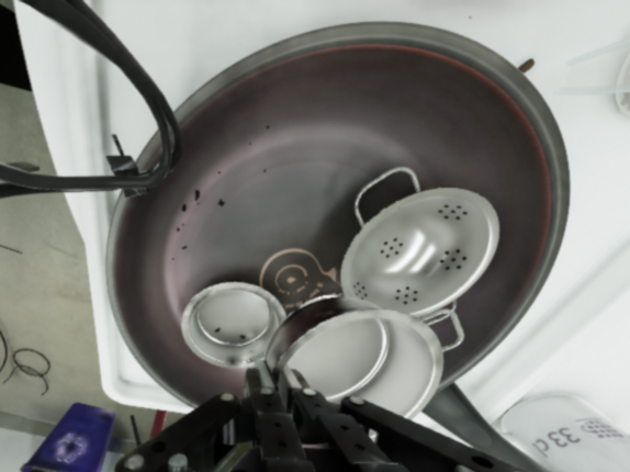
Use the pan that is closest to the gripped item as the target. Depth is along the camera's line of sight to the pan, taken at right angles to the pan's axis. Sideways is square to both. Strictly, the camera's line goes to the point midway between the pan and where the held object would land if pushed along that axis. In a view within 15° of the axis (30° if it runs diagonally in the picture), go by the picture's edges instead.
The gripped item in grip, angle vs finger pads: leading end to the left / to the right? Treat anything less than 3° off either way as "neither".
left
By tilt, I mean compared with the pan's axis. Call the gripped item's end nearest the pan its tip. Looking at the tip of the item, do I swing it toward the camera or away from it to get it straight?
Toward
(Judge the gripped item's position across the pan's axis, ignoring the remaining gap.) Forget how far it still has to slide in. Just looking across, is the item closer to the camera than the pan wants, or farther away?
farther away
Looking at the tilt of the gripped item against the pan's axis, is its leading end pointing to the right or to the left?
left
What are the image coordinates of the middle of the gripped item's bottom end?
(325, 354)
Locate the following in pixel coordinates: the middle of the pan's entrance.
(305, 312)
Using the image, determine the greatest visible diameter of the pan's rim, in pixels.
460 px
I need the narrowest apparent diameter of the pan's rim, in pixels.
364 px
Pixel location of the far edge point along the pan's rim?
(352, 422)
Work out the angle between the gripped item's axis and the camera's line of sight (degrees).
41°
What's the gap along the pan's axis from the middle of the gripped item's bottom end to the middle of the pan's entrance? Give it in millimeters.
31 mm
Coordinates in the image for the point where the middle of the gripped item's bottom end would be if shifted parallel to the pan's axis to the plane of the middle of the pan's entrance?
(314, 328)
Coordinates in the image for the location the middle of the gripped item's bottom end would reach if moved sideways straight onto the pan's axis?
(315, 337)
